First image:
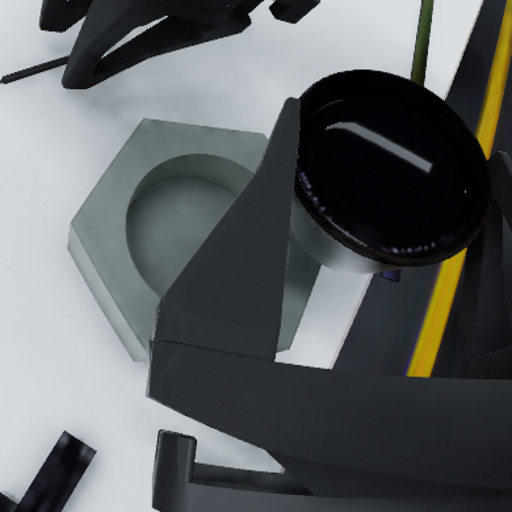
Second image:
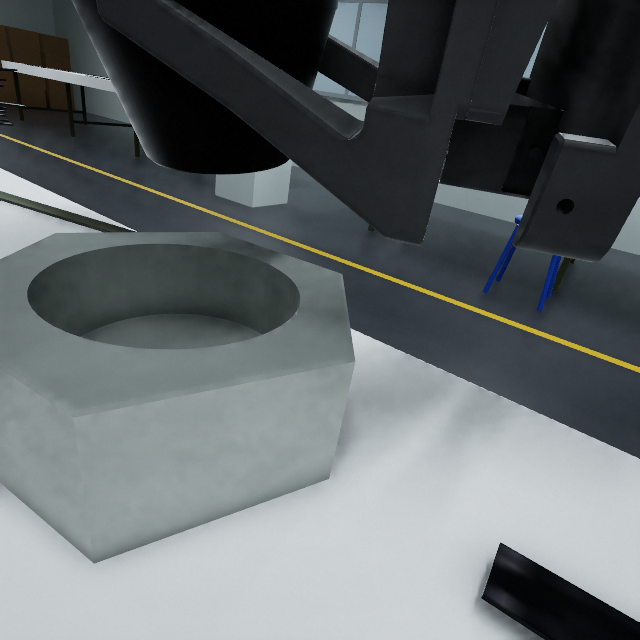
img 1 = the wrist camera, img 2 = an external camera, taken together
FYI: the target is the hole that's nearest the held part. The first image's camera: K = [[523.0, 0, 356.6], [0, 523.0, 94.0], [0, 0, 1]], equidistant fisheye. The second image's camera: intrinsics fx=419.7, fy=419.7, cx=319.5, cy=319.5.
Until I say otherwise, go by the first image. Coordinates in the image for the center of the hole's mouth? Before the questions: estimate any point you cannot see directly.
[211, 232]

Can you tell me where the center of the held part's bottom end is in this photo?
[348, 216]

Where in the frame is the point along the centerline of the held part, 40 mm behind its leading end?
[396, 157]

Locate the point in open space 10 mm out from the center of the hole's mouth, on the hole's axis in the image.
[219, 223]

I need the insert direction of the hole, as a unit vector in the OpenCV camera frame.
[-0.51, 0.51, 0.69]

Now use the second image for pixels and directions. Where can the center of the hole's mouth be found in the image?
[177, 283]

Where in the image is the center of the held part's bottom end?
[222, 153]

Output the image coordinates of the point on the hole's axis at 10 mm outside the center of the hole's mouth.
[177, 245]

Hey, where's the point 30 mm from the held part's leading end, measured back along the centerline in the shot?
[212, 36]

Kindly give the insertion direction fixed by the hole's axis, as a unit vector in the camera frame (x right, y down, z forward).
[-0.15, 0.88, 0.44]

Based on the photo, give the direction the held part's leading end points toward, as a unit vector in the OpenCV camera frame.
[-0.05, 0.81, 0.58]

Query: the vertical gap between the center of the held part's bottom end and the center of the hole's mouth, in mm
27.2 mm

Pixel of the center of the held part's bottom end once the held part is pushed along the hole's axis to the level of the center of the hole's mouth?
[218, 239]

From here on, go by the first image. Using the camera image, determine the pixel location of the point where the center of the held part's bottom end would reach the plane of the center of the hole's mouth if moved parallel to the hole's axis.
[313, 239]

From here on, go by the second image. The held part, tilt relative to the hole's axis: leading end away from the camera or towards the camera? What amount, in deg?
Away, 7 deg

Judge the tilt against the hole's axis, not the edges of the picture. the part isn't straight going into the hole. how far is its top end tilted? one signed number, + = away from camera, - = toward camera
-7°

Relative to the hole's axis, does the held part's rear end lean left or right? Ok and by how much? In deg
Left, 8 deg

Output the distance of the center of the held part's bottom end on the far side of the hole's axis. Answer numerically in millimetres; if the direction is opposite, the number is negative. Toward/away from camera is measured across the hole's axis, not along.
39.4

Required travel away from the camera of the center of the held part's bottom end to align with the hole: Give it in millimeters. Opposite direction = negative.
-39.4
